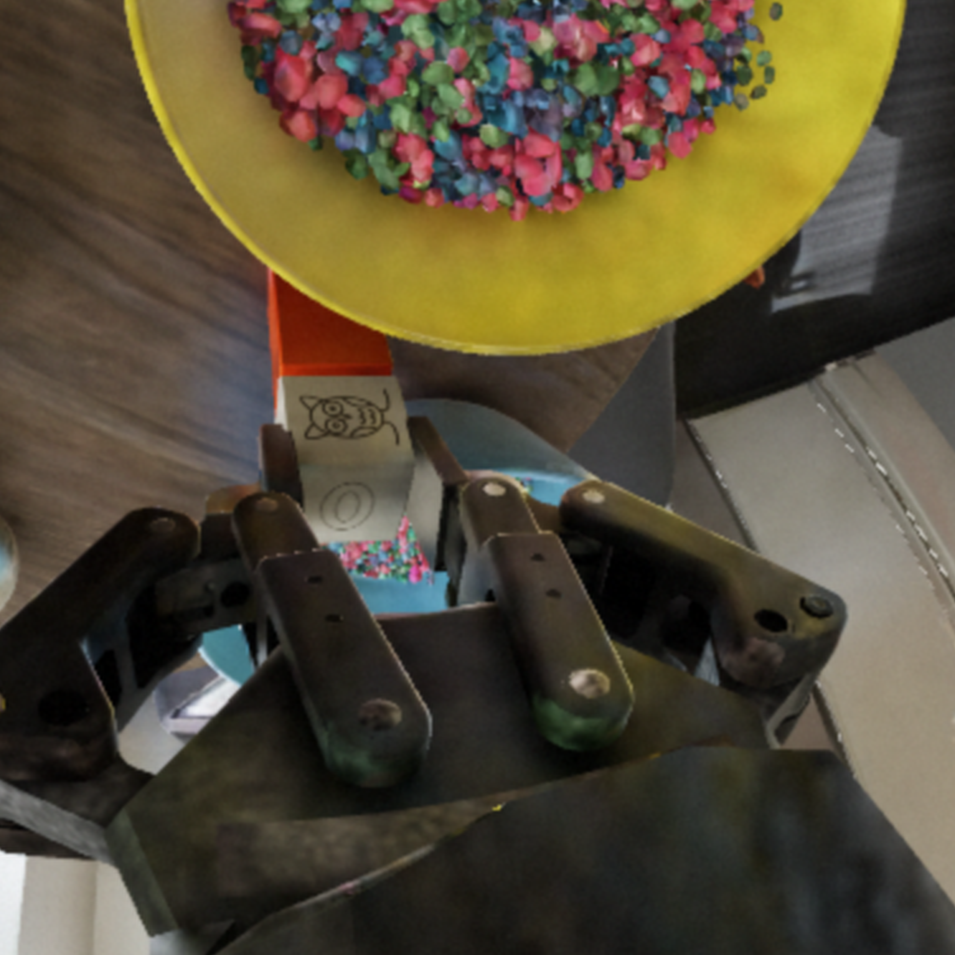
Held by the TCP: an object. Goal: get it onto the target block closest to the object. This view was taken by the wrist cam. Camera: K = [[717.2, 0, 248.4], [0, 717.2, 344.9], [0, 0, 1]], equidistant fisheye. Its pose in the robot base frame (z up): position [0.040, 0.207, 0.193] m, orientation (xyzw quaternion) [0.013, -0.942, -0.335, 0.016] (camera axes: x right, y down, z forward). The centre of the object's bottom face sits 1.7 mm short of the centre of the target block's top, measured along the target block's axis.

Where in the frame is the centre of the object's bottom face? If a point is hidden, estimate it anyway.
(332, 416)
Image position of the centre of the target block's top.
(333, 407)
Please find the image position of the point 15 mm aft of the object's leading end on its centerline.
(339, 460)
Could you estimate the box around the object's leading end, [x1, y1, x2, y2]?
[272, 373, 397, 456]
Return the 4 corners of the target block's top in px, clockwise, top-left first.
(279, 366), (394, 364), (380, 443), (276, 446)
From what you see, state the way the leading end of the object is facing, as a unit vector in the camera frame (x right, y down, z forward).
[-0.04, -0.63, 0.77]
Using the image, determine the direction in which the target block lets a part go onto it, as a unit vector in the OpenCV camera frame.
[-0.02, -0.63, 0.77]
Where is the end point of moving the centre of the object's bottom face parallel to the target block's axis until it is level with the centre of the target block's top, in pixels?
(331, 412)
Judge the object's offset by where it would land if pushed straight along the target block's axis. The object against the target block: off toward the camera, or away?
away
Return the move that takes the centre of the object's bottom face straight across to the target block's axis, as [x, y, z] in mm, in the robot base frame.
[-0.3, -1.8, 0.0]
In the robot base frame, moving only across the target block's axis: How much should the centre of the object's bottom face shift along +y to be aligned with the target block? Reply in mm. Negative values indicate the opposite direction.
-2
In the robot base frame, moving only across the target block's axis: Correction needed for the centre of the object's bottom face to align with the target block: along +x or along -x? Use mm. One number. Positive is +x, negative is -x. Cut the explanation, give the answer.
0
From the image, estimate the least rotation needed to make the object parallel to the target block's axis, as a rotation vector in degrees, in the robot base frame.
[0, 1, 0]
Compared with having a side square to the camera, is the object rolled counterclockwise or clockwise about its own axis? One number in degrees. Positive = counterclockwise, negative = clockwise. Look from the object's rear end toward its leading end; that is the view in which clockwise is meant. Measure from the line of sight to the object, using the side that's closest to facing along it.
-13.3
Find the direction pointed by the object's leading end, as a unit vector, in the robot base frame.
[0.01, 0.00, -1.00]
